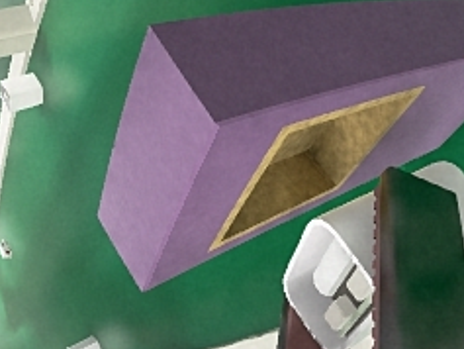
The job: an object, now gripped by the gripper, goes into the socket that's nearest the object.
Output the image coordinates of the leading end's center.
(359, 219)

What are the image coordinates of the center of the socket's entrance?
(317, 166)

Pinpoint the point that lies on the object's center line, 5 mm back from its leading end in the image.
(369, 232)

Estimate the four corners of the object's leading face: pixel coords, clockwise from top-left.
(312, 214), (439, 154), (391, 222), (280, 282)

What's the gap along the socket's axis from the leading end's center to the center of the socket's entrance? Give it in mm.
17.7 mm

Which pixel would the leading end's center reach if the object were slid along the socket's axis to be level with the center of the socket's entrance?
(322, 170)

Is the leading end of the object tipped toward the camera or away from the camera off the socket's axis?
away

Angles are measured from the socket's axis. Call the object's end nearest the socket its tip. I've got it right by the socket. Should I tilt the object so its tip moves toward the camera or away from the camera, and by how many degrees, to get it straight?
Tip toward the camera, 7°

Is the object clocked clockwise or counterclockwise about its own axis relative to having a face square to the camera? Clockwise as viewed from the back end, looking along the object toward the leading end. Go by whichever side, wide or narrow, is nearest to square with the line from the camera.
clockwise

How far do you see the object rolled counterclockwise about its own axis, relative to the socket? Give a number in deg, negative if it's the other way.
+10

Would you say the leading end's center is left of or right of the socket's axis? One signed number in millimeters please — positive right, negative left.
+0.2

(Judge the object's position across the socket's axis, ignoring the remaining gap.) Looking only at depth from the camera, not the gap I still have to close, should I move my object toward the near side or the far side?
Toward the near side.

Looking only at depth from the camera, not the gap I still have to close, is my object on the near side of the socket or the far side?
It's on the far side.

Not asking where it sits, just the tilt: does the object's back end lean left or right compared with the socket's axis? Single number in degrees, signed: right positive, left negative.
0
